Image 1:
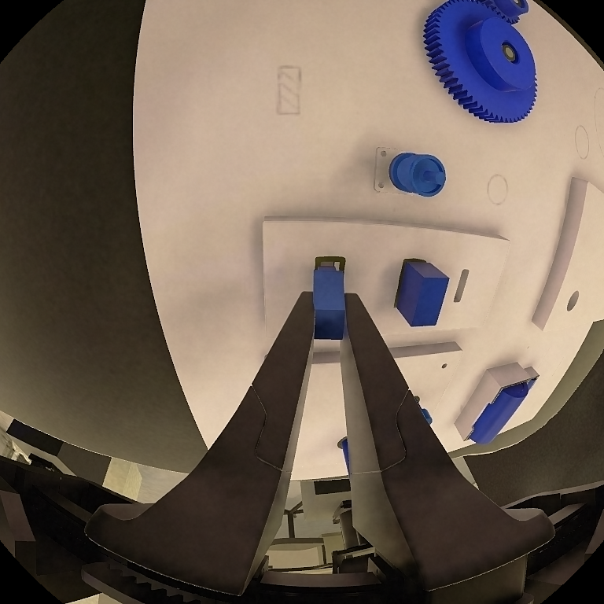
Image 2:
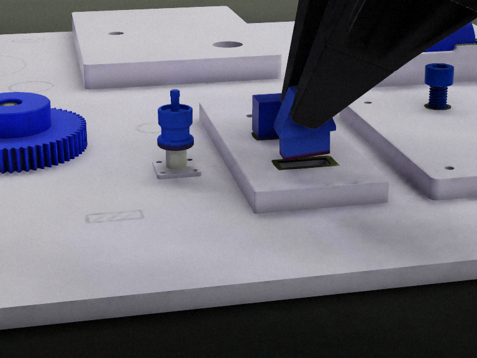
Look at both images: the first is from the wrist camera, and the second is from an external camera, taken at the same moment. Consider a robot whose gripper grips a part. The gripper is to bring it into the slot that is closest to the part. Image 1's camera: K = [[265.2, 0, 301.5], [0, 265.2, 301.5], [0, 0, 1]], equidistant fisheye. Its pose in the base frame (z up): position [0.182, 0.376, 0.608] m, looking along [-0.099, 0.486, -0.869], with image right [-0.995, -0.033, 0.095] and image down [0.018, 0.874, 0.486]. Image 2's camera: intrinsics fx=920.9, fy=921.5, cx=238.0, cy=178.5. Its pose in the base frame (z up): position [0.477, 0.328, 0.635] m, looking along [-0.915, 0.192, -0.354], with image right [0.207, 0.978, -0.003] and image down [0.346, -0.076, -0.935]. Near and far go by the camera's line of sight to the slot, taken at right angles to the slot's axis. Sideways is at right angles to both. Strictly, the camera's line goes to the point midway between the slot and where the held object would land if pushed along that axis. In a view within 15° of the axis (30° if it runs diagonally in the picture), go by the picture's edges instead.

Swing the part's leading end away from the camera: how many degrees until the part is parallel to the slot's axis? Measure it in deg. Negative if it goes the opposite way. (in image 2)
-9

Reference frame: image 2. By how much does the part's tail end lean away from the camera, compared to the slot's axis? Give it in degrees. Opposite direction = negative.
-9

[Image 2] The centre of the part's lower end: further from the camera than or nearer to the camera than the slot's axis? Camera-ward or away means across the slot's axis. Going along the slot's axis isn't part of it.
nearer

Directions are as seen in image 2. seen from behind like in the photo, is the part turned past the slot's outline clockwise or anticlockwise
anticlockwise

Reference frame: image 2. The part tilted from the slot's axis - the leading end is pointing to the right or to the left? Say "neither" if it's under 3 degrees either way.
neither
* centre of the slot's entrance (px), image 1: (328, 285)
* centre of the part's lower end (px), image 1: (326, 289)
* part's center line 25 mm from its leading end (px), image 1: (328, 322)
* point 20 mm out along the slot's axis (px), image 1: (339, 312)
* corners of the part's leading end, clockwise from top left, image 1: (317, 265), (335, 266), (333, 310), (317, 310)
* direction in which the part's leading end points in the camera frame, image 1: [0.05, -0.42, 0.90]
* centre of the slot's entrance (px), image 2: (304, 162)
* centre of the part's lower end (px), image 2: (304, 153)
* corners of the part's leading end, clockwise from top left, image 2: (279, 153), (324, 145), (330, 153), (284, 161)
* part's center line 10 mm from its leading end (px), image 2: (304, 129)
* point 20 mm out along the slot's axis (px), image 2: (305, 111)
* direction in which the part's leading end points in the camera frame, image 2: [0.04, 0.86, 0.50]
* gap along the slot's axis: 4 mm
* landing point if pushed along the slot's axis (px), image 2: (304, 164)
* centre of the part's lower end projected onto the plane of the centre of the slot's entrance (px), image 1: (324, 284)

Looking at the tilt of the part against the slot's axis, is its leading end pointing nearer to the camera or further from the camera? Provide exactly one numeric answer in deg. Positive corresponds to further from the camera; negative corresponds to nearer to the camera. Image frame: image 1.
7

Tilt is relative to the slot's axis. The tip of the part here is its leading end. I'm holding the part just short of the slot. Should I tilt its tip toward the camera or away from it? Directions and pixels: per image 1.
Toward the camera.
